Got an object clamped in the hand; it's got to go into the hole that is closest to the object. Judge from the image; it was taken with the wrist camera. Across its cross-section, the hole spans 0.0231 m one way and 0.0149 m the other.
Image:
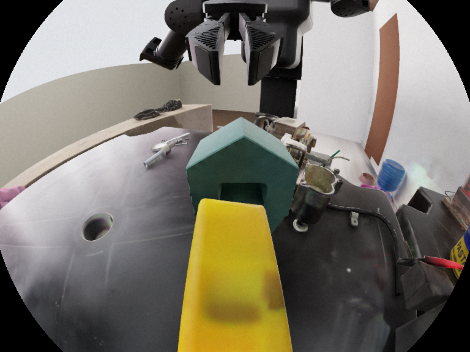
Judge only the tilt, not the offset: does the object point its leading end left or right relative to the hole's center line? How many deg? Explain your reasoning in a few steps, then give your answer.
Leading end at (230, 213)
30 mm back along its center line: (227, 304)
If it were straight, that would be at (227, 305)
The difference has a component of 0.2 px right
At about 4.63 px/mm, that's 0.2 / 4.63 = 0.0 mm
Its back end leans asin(0.0 / 30) = 0° that way
Answer: 0°
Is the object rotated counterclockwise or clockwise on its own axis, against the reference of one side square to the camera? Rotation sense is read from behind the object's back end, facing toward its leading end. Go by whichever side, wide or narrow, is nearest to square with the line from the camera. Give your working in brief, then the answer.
Across its leading end, its midline runs from (200, 208) to (260, 217)
Square to the camera, that would run from (200, 211) to (261, 214)
So it's rolled about 9° clockwise
Answer: clockwise
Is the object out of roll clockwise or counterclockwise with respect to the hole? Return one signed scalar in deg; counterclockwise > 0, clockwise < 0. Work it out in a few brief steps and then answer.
Across its leading end, its midline runs from (200, 208) to (260, 217)
Matched to the hole, that would run from (200, 212) to (261, 213)
So it's rolled about 12° clockwise
Answer: -12
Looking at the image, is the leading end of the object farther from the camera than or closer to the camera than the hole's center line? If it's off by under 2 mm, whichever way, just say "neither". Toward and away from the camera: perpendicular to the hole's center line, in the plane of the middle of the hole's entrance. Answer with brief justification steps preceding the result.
Leading end at (230, 213), hole at (242, 195)
Gap along the axis ≈ 22.6 mm
Pushed straight in, it lands at (232, 177)
Its miss has a component of 18.8 px closer to the camera
Scale that way ≈ 1.8 px/mm
Offset = 18.8 / 1.8 = 10.4 mm
Answer: closer
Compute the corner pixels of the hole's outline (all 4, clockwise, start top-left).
(217, 182), (268, 182), (265, 207), (219, 207)
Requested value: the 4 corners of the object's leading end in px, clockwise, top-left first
(201, 193), (265, 203), (255, 229), (199, 221)
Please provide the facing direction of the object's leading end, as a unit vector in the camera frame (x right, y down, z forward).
[0.00, -0.51, 0.86]
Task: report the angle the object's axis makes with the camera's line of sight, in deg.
44°
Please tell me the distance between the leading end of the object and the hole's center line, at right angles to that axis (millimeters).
11.4 mm
